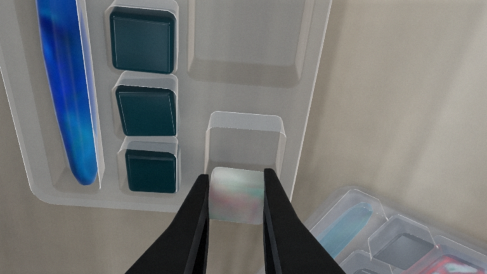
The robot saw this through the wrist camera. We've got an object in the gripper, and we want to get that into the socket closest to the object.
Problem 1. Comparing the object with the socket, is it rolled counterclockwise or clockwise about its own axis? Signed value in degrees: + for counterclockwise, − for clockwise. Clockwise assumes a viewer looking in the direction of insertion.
-4

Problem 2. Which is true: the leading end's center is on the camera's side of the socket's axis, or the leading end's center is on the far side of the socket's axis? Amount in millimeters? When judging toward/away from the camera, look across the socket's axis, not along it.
Far side, 3.7 mm

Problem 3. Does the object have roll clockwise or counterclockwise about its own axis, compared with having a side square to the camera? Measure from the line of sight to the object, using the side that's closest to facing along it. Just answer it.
Clockwise
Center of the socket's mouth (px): x=243, y=159
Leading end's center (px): x=238, y=186
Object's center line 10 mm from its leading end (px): x=238, y=206
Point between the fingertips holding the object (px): x=236, y=182
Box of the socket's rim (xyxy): [203, 126, 288, 188]
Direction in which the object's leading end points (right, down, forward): [0.01, -0.61, 0.79]
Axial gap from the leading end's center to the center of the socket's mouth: 10.7 mm
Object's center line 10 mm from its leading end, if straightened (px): x=238, y=206
